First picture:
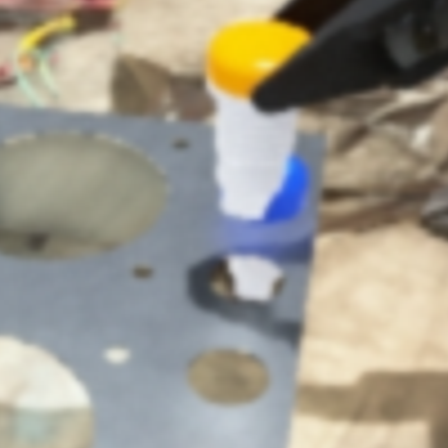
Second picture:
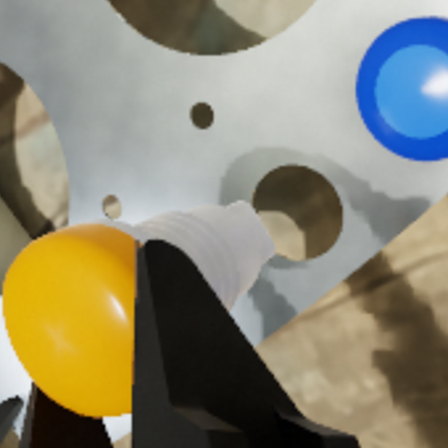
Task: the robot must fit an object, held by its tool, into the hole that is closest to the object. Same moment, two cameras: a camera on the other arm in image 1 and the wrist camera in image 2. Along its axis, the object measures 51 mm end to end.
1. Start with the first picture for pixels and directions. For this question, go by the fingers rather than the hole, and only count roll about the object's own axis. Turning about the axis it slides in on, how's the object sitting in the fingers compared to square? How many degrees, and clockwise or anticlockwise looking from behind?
14 degrees clockwise
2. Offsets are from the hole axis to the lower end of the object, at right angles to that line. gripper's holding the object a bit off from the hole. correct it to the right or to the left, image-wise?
to the right
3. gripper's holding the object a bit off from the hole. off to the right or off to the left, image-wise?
to the left
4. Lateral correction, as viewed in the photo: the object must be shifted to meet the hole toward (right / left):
Right
